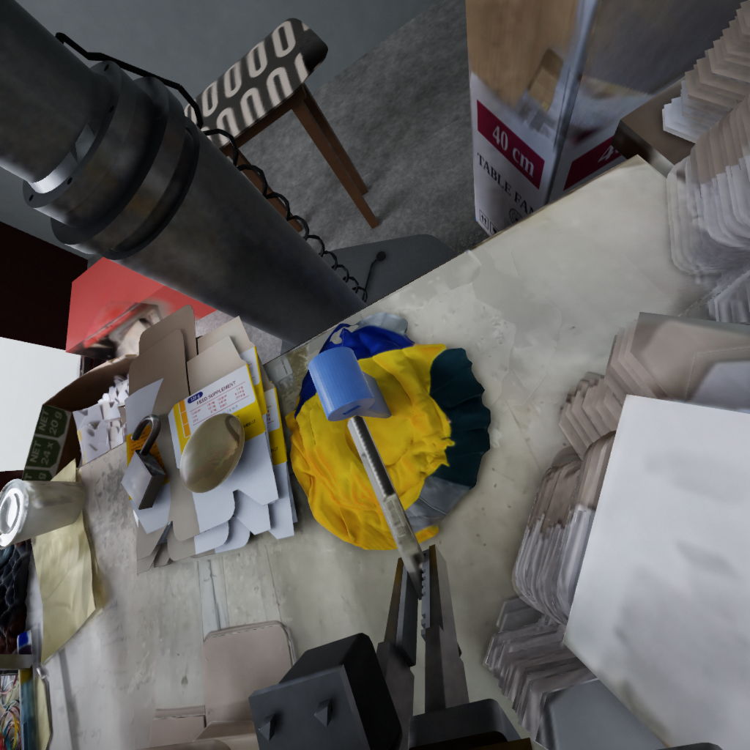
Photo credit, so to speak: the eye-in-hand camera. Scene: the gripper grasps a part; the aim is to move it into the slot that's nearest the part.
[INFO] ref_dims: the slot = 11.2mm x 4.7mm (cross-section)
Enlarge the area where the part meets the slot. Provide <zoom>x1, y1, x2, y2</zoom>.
<zoom>290, 390, 390, 490</zoom>
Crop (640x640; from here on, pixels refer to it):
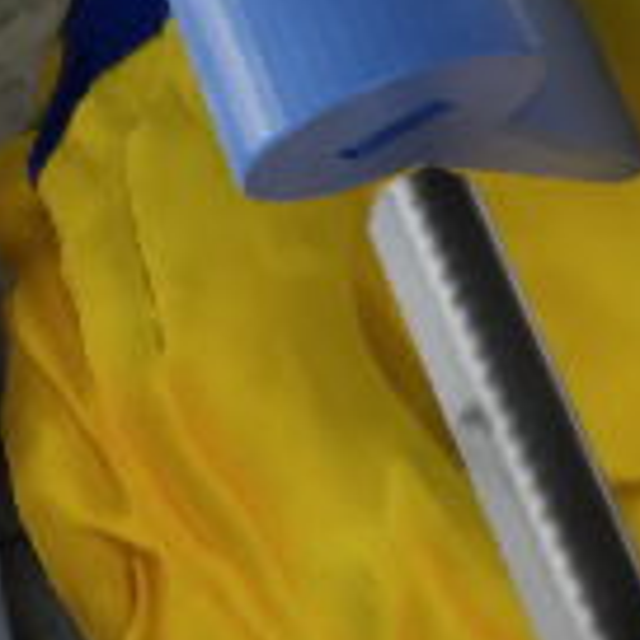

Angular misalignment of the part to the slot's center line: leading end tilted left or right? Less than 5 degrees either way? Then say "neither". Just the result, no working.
neither

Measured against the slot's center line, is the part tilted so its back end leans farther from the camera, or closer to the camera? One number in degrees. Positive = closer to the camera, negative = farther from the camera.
-1

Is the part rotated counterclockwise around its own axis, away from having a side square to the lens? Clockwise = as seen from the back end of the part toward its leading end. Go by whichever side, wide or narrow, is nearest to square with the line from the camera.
yes

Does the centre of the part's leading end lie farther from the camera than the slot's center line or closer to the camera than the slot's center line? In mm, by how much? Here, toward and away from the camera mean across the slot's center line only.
7.5 mm farther

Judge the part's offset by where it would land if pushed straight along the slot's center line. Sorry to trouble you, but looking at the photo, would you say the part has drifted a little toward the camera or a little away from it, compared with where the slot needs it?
away

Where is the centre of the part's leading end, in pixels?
(411, 178)

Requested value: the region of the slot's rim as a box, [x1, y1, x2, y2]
[334, 100, 457, 160]

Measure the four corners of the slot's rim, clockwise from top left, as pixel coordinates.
(334, 156), (435, 100), (457, 105), (358, 160)

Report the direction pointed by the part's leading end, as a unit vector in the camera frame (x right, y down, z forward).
[-0.41, -0.85, 0.33]

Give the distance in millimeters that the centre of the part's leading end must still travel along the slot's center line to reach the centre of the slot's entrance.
2.8 mm

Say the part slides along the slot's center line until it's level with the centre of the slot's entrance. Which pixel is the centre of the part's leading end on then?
(400, 152)

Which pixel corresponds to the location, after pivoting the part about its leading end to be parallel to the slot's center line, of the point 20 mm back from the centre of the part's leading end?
(492, 376)
